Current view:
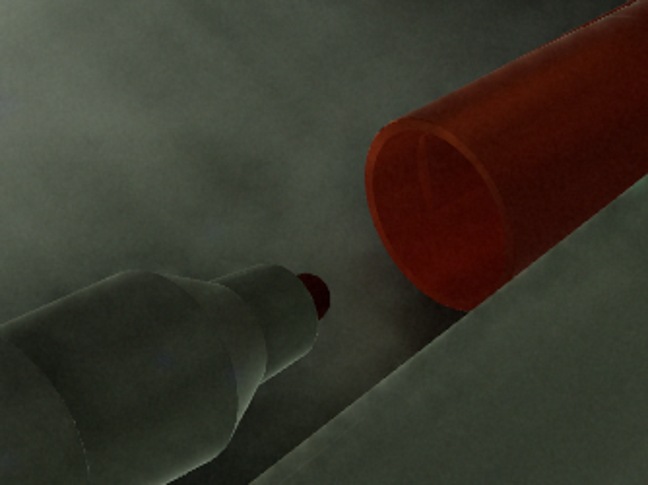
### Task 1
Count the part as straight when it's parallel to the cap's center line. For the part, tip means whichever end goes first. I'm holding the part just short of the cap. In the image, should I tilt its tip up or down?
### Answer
Up
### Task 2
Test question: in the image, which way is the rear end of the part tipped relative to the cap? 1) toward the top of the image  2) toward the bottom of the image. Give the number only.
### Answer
1
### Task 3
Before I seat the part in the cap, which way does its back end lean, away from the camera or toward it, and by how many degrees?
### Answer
Toward the camera, by 8 degrees.
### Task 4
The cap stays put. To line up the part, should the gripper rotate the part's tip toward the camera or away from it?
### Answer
Rotate the tip 8° toward the camera.
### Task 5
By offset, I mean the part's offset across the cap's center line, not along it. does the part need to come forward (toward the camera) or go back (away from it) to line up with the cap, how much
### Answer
back, 5.2 mm
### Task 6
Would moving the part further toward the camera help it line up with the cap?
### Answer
No
